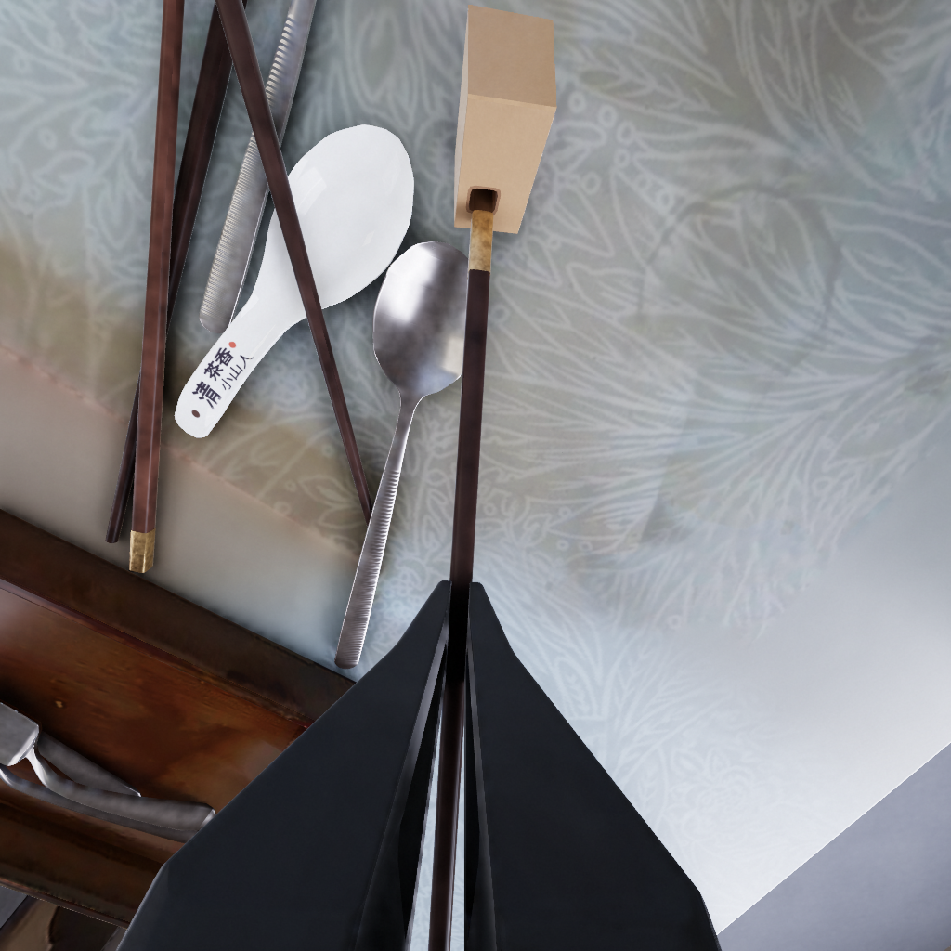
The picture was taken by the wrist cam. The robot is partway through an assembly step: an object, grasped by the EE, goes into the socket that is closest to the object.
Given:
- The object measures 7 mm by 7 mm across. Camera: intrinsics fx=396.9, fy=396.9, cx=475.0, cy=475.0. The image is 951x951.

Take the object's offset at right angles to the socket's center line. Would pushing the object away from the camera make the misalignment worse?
Yes

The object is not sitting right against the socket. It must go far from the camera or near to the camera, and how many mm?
Near to the camera, by 4.2 mm.

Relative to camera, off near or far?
Far

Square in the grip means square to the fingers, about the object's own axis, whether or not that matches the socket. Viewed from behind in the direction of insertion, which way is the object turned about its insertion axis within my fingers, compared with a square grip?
Clockwise

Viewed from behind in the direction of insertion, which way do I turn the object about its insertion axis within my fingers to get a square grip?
Anticlockwise

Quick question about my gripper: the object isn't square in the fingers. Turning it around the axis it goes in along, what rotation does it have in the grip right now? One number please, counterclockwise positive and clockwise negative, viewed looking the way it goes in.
-6°

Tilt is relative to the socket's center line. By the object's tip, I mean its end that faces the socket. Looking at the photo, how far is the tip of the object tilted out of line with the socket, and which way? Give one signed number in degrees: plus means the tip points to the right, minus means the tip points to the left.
3°

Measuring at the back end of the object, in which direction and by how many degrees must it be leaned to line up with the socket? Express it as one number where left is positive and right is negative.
-3°
